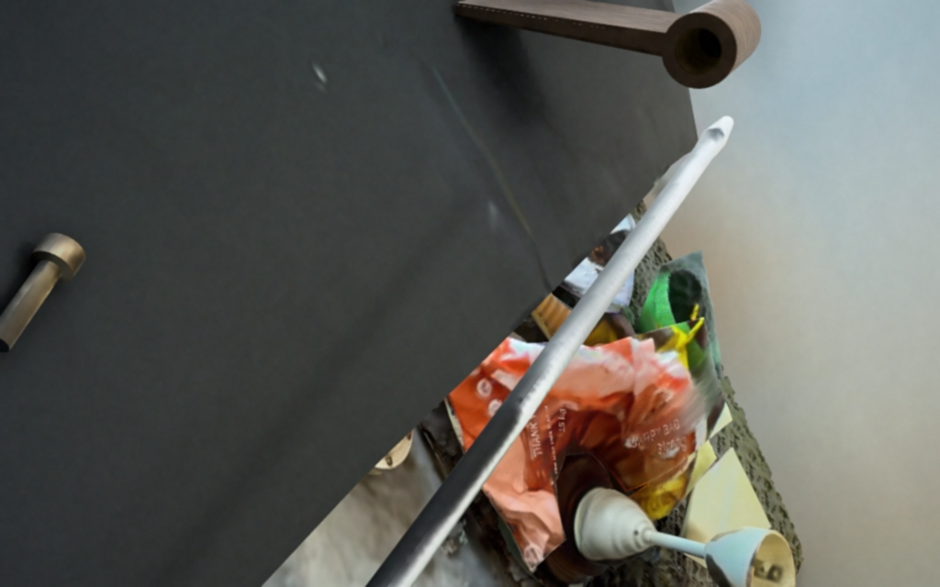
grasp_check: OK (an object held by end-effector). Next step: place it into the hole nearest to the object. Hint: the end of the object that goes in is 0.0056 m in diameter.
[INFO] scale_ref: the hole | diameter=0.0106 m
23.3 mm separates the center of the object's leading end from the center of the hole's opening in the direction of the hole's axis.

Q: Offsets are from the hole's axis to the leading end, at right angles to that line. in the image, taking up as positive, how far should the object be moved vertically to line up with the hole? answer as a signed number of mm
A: +12.2 mm
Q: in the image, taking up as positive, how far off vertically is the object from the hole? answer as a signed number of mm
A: -12.2 mm
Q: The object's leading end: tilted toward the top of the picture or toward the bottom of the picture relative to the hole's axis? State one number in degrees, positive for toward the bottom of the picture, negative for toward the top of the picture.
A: -9.8
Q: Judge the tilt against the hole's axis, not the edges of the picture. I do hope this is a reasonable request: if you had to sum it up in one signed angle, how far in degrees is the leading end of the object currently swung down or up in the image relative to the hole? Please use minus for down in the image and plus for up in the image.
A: +9.8°
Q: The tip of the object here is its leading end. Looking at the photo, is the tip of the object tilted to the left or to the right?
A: To the right.
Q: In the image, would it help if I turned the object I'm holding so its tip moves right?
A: No
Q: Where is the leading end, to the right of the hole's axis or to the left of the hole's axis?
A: Right
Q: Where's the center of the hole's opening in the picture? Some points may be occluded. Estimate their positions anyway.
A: (698, 50)
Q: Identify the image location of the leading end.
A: (726, 122)
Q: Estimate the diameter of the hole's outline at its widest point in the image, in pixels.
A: 45
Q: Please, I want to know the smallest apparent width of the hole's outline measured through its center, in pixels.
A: 44
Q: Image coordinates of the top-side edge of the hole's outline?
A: (700, 28)
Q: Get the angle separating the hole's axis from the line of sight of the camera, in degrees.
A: 12.6
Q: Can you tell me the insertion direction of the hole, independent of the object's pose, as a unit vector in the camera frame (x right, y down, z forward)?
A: [0.37, -0.32, 0.88]
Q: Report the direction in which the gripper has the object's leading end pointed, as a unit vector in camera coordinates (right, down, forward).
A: [0.42, -0.46, 0.78]
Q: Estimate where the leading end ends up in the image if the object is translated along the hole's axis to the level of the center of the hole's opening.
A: (742, 104)
